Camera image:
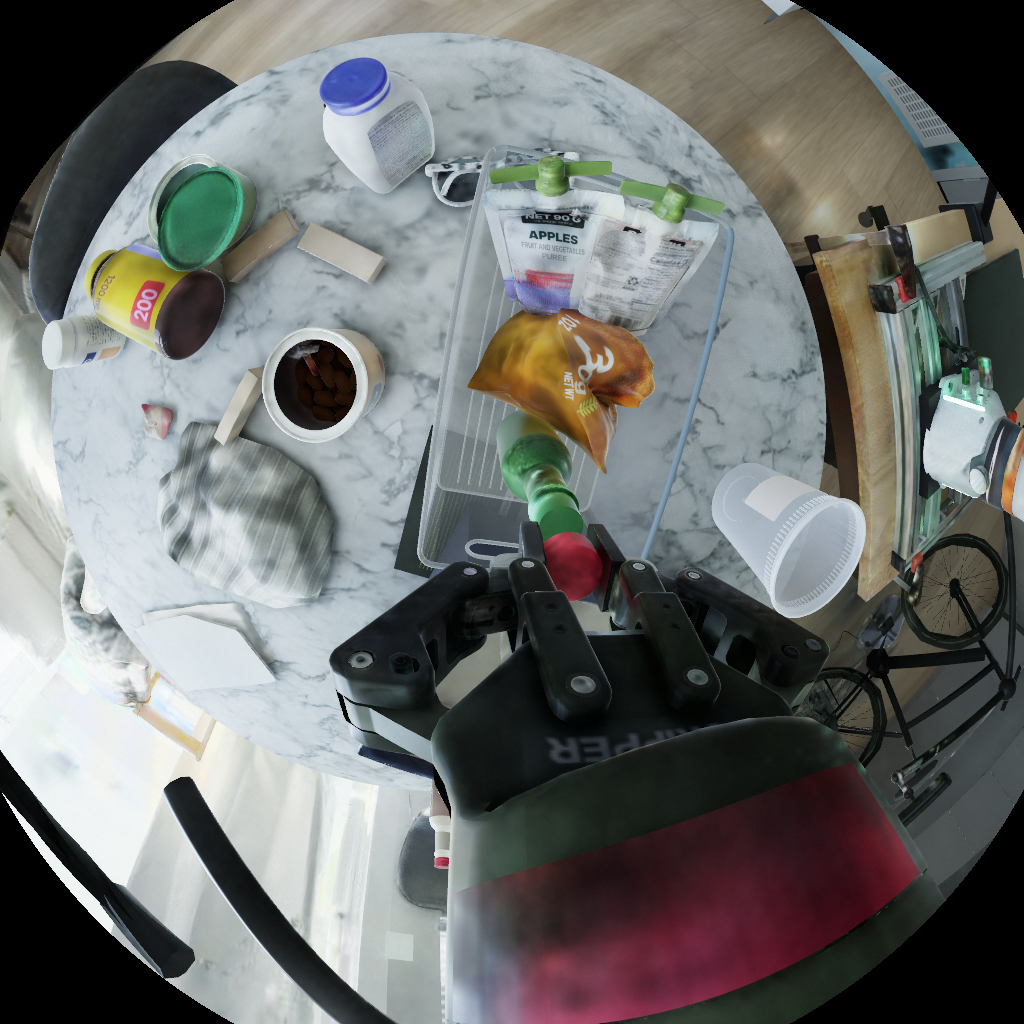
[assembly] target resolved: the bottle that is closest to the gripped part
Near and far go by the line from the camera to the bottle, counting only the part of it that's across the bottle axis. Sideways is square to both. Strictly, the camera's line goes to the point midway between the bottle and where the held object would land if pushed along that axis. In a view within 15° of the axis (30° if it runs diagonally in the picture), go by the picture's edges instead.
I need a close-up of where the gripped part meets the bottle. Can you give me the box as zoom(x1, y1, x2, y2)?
zoom(490, 490, 610, 610)
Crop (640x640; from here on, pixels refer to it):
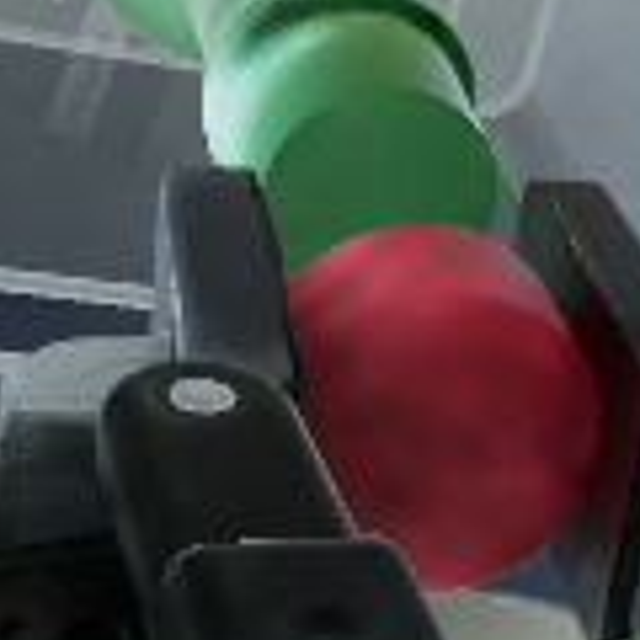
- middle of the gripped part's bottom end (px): (405, 369)
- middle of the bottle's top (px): (379, 201)
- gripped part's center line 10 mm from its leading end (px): (431, 432)
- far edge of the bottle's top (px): (416, 299)
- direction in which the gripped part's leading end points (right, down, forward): [-0.07, -0.34, 0.94]
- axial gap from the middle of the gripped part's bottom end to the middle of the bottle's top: 27.4 mm
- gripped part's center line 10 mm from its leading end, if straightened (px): (431, 442)
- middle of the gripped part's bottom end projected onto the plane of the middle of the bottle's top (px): (345, 204)
